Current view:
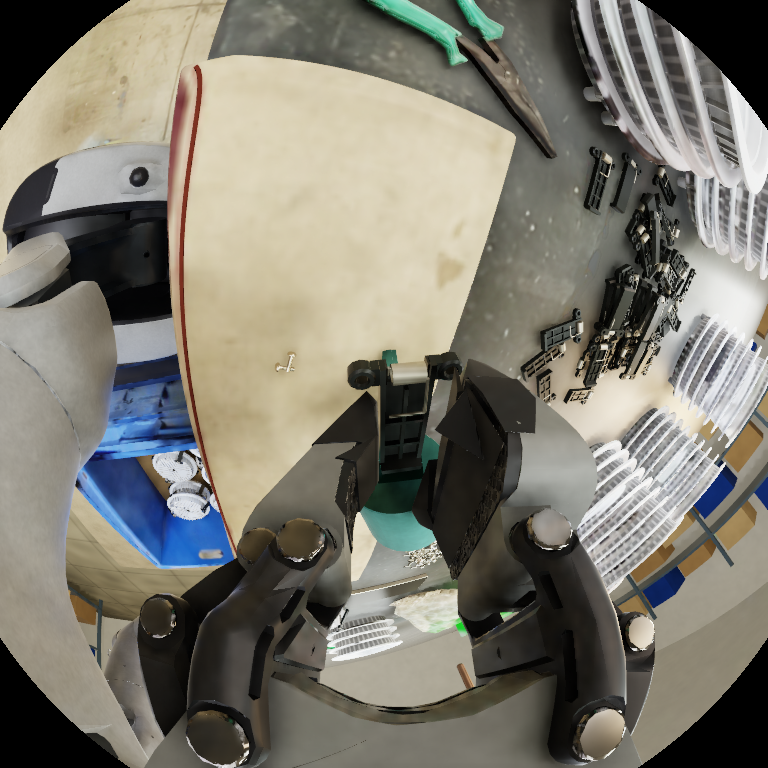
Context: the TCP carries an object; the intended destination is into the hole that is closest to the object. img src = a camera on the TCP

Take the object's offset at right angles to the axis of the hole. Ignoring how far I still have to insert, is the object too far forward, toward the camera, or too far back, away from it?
It's too far forward.
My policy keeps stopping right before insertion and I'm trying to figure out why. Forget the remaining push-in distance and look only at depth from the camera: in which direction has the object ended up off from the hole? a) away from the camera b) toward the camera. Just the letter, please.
b
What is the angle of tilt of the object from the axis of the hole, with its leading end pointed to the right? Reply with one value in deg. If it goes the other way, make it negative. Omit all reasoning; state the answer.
-9.2
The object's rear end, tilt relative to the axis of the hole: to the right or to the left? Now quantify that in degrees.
9.2° right
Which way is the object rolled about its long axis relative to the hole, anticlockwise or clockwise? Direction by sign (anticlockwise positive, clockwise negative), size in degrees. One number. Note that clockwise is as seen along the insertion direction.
7.4
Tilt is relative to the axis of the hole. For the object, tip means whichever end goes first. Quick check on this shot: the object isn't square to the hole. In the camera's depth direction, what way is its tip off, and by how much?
Away from the camera, 6.3°
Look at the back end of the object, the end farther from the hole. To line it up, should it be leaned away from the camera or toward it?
Away
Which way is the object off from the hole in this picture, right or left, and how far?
Right, 2 mm
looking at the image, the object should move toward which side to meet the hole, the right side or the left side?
the left side
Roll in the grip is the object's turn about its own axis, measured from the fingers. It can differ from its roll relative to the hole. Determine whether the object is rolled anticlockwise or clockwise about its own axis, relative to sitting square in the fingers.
Anticlockwise
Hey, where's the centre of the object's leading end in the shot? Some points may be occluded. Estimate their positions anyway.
[399, 463]
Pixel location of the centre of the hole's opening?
[395, 468]
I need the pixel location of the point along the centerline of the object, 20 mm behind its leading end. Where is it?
[402, 432]
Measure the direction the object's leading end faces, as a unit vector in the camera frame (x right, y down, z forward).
[-0.01, 0.70, 0.71]
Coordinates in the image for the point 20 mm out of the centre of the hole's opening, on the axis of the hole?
[387, 434]
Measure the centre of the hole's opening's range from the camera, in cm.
12.2 cm
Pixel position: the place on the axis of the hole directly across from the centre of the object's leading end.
[394, 462]
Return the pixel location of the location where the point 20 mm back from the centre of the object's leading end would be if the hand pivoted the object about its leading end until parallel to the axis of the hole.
[391, 428]
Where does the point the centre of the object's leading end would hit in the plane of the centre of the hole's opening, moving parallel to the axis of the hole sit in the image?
[401, 469]
